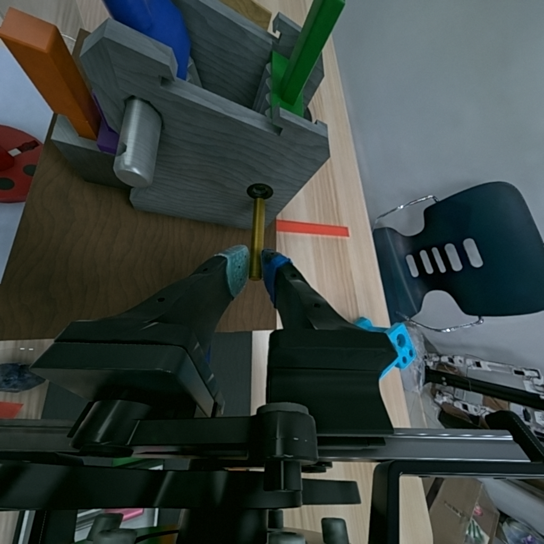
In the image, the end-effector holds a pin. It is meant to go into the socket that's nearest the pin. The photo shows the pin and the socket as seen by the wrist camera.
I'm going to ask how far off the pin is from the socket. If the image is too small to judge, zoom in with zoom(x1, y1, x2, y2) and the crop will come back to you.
zoom(210, 150, 310, 250)
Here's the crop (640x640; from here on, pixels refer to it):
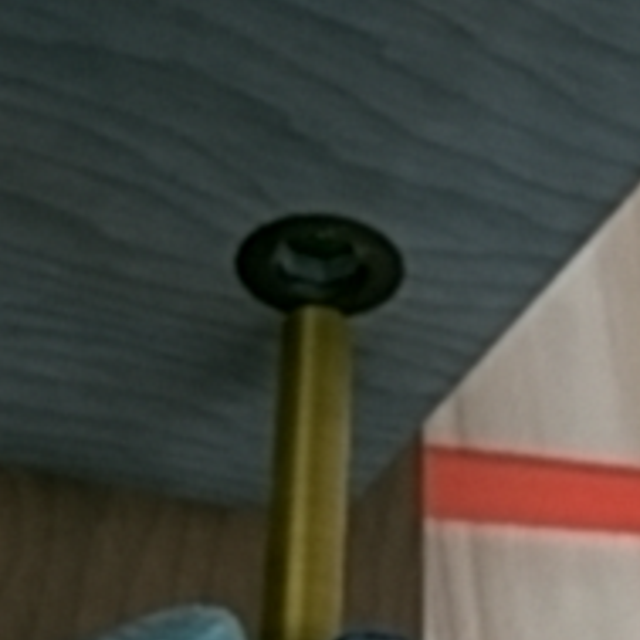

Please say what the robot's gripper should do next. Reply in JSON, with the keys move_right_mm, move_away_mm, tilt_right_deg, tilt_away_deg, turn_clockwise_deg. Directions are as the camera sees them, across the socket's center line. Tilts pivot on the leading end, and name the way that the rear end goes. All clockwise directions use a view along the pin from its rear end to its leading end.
{"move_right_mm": 0.2, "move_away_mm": -9.3, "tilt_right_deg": 1, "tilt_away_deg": 10, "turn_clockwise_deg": 0}
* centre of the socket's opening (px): [320, 268]
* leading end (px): [316, 329]
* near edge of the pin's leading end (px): [318, 302]
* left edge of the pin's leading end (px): [281, 326]
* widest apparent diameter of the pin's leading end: 71 px
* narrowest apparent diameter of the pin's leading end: 51 px
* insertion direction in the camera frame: [0.02, -0.98, 0.21]
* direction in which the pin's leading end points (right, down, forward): [0.02, -0.93, 0.37]
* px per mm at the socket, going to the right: 9.5
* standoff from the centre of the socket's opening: 1.1 mm
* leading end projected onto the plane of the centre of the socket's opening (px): [317, 320]
